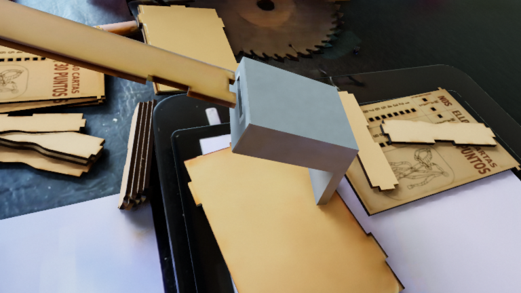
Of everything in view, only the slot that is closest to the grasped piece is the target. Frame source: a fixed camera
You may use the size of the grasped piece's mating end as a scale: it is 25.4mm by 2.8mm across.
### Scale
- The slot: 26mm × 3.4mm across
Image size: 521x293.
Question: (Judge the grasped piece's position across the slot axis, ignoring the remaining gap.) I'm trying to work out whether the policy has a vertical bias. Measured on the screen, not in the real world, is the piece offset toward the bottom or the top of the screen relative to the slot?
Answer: Top
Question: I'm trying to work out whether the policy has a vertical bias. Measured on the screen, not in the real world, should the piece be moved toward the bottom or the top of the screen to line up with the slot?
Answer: Bottom
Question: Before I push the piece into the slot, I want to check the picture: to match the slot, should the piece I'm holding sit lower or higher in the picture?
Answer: lower
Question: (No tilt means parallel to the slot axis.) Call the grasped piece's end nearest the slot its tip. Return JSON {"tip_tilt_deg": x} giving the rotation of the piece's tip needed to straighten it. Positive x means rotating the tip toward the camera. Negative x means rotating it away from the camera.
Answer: {"tip_tilt_deg": -4}
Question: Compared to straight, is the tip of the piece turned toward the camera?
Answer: Yes
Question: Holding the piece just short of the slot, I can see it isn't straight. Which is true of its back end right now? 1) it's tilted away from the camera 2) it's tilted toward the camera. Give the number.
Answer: 1
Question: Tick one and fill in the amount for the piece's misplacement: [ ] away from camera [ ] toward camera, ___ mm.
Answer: Toward camera, 2 mm
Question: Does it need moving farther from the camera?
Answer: Yes.
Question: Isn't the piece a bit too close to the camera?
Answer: Yes
